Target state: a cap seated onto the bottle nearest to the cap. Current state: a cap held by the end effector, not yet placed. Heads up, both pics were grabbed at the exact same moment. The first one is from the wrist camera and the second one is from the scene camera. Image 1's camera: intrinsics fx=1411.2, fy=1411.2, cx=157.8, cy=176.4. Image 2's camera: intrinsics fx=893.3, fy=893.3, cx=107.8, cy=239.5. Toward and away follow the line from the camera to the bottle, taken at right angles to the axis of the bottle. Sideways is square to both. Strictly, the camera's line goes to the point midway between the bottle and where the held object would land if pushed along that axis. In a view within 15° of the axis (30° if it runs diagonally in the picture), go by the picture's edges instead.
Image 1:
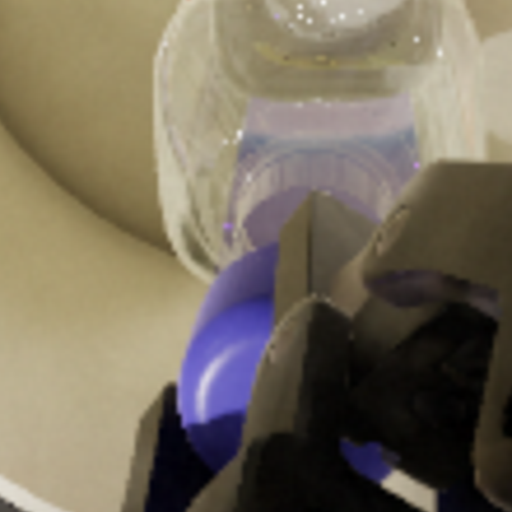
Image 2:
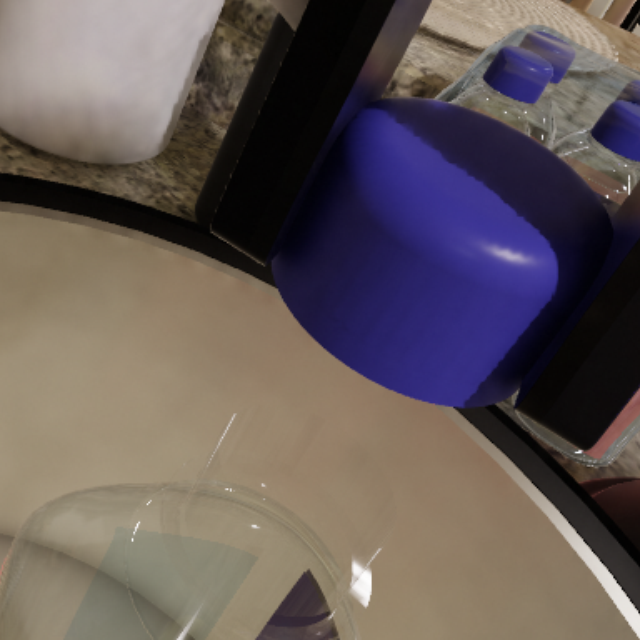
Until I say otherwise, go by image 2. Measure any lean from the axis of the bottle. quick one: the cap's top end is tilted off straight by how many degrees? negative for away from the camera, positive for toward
+4.6°

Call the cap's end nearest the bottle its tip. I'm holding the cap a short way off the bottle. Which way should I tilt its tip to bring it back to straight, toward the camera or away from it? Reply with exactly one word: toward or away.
toward

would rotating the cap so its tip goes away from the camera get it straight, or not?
no

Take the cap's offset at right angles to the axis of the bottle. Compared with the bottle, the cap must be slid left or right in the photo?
Right

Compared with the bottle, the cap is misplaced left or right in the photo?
Left
